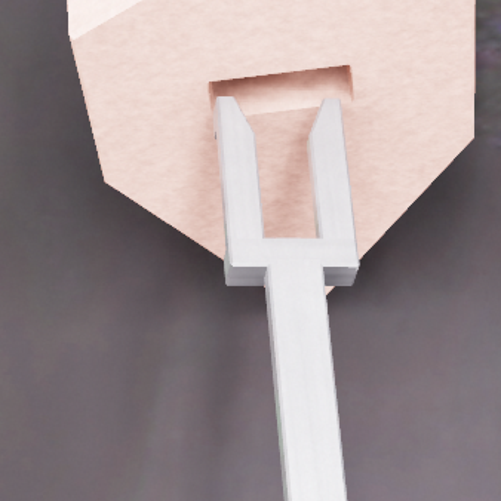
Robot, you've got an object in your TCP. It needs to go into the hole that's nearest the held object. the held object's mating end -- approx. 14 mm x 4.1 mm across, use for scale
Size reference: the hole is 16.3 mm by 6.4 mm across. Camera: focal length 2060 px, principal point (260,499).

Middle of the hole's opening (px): (281,92)
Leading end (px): (276,106)
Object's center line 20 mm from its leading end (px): (291,259)
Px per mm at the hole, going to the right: 8.9
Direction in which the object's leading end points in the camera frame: [-0.08, -0.90, 0.42]
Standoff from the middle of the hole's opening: 2.3 mm
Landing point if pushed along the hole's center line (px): (274,91)
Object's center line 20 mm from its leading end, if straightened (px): (292,250)
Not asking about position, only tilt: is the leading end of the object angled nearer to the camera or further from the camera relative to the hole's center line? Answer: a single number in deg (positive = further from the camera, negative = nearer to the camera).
-5
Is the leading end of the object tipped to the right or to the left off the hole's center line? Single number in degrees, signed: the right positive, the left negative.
1
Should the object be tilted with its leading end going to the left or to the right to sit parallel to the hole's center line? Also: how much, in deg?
1 deg left
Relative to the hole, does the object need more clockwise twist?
No.
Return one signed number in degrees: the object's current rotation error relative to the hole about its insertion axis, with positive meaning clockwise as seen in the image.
12
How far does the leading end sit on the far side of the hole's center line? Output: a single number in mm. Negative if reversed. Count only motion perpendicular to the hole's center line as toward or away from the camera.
-0.3
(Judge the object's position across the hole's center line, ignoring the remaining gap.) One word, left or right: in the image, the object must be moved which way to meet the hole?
right
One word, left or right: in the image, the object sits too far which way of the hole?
left
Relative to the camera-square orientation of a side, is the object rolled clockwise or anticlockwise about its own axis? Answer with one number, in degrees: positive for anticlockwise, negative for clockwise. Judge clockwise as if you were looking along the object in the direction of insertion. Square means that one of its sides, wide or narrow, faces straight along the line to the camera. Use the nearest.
-11
